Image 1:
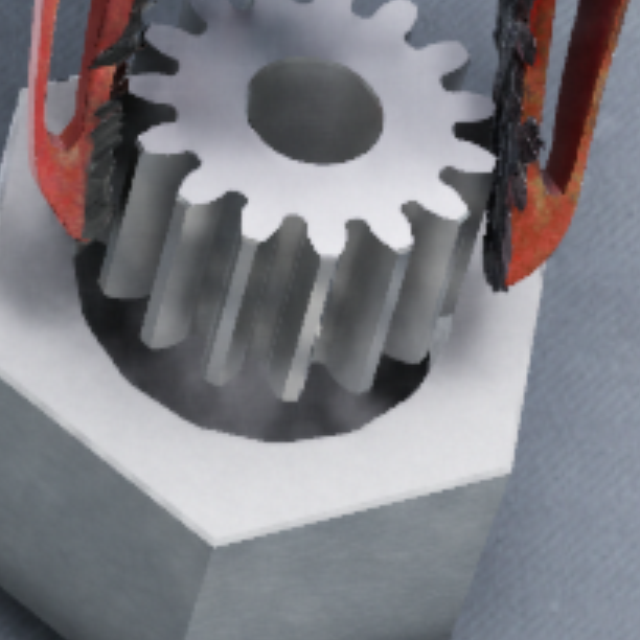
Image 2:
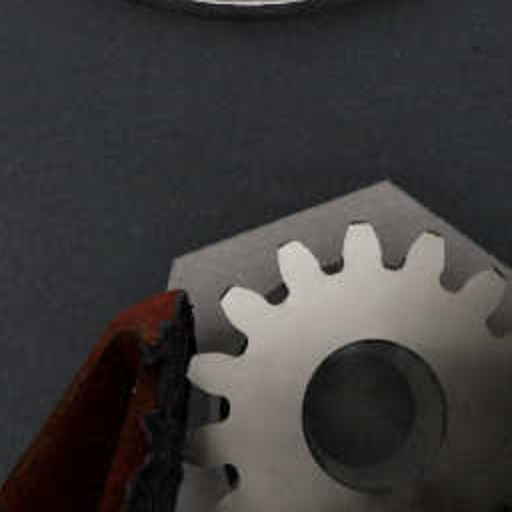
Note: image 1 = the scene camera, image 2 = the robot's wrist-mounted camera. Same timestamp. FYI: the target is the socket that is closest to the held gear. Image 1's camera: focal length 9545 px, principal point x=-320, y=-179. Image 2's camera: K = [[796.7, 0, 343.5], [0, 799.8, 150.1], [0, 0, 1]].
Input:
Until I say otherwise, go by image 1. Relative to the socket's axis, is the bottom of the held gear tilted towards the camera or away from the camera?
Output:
Towards

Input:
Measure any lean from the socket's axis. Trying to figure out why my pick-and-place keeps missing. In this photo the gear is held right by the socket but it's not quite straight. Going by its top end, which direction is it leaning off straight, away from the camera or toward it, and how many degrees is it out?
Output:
Away from the camera, 7.9°

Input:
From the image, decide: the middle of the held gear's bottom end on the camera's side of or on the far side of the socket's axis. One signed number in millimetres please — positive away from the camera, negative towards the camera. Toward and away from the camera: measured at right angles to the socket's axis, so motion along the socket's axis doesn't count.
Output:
0.5

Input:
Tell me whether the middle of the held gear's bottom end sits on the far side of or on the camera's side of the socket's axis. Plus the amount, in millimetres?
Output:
Far side, 0.5 mm
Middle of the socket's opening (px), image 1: x=264, y=276
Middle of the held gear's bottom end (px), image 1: x=273, y=254
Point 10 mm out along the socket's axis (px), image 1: x=278, y=229
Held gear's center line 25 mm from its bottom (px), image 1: x=313, y=112
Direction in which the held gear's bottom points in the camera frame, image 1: [-0.13, 0.67, 0.73]
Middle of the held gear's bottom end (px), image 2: x=360, y=408
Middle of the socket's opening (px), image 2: x=361, y=408
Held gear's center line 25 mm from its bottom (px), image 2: x=374, y=414
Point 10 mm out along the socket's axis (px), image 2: x=366, y=399
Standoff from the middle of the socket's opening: 4.0 mm
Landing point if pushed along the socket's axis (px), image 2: x=358, y=411
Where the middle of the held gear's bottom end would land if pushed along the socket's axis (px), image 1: x=267, y=273
